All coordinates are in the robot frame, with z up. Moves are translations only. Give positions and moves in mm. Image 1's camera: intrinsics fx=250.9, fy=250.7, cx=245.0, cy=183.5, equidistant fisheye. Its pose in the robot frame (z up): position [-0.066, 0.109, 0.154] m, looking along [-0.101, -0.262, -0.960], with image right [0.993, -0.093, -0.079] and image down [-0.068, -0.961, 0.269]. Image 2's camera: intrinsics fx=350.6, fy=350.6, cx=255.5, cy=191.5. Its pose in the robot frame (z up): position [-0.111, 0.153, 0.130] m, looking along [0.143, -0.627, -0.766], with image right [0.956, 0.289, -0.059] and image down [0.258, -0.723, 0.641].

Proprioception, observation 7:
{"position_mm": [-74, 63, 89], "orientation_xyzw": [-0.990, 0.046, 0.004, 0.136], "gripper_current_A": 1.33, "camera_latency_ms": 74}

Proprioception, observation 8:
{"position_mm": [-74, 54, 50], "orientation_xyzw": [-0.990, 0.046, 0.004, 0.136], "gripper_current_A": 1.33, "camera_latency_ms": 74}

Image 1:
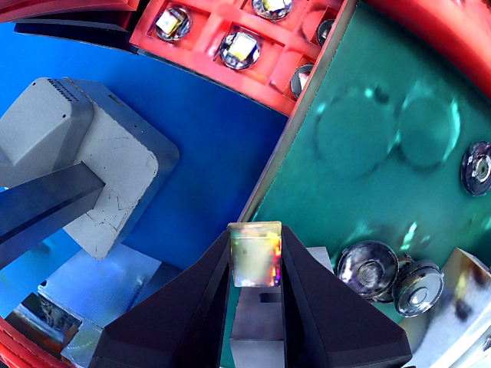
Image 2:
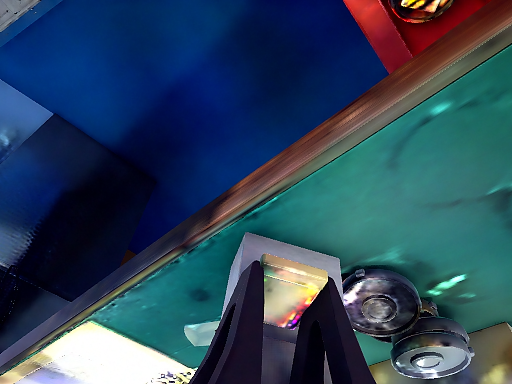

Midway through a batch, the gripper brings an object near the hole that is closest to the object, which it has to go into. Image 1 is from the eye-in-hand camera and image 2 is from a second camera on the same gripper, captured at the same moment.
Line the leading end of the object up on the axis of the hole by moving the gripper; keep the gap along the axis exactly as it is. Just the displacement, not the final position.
[13, 0, -3]

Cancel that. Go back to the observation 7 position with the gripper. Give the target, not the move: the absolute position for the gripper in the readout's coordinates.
[-74, 63, 89]

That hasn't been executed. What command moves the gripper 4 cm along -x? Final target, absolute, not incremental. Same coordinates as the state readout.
[-114, 54, 50]
